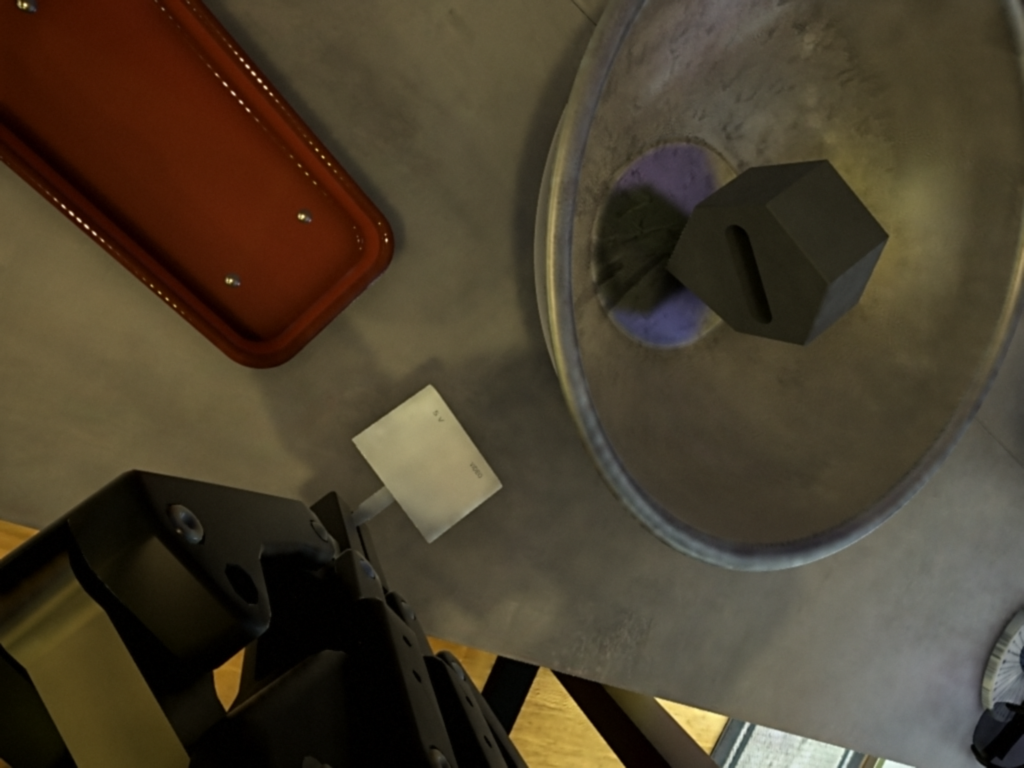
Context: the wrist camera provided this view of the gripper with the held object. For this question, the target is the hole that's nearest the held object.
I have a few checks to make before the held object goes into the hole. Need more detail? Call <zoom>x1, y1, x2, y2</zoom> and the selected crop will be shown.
<zoom>290, 20, 900, 630</zoom>
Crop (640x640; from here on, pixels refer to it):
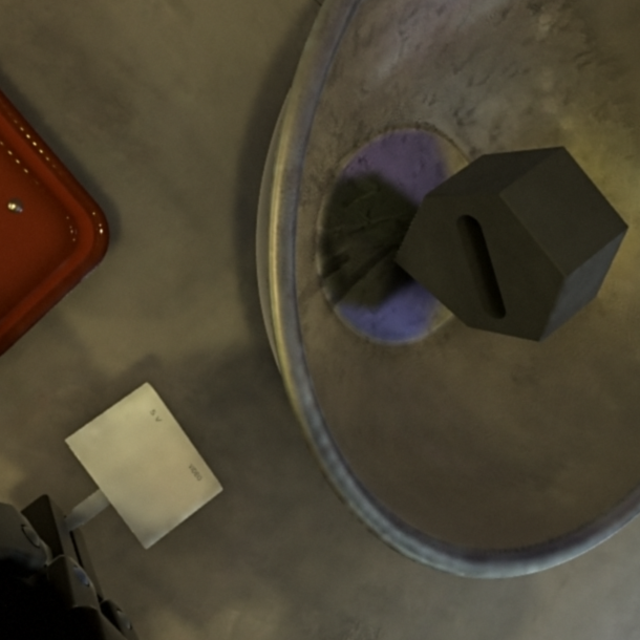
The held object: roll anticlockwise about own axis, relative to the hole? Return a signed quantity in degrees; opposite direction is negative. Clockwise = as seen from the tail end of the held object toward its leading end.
16
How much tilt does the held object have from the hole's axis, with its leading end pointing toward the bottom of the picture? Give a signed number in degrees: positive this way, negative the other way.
0
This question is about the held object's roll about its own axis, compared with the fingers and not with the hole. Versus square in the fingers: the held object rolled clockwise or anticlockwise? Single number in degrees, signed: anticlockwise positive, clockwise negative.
15
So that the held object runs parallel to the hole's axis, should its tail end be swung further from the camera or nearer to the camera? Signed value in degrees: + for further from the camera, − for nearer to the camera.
-1
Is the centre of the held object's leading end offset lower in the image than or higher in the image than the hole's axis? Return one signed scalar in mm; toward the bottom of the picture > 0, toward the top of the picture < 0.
-12.8
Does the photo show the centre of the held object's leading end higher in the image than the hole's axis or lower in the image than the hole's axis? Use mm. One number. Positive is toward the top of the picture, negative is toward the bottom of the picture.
12.8
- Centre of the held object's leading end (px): [185, 436]
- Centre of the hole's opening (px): [481, 268]
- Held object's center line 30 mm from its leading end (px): [95, 503]
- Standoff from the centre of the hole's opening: 108.2 mm
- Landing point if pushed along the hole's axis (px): [457, 236]
